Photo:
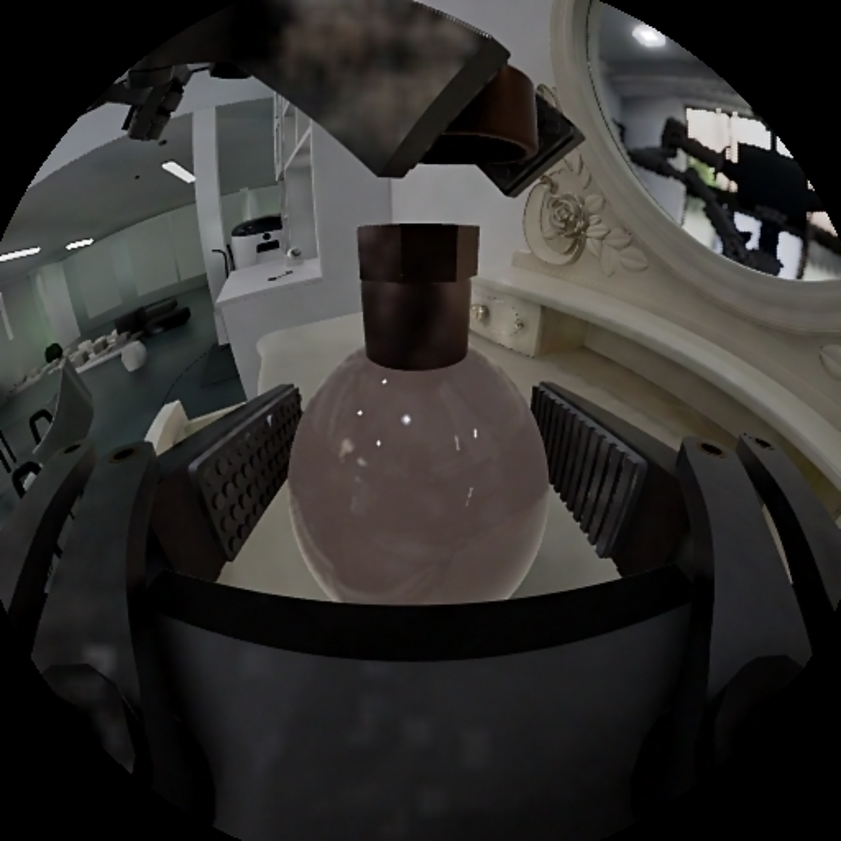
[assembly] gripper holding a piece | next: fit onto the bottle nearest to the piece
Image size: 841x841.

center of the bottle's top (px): [415, 223]
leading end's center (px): [455, 152]
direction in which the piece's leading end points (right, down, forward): [0.04, 0.81, 0.58]
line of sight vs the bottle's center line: 90°
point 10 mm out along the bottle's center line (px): [414, 174]
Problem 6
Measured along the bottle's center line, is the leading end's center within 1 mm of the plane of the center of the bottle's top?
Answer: no
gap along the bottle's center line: 14.3 mm
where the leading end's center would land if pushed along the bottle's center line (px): [454, 224]
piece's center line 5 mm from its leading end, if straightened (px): [455, 128]
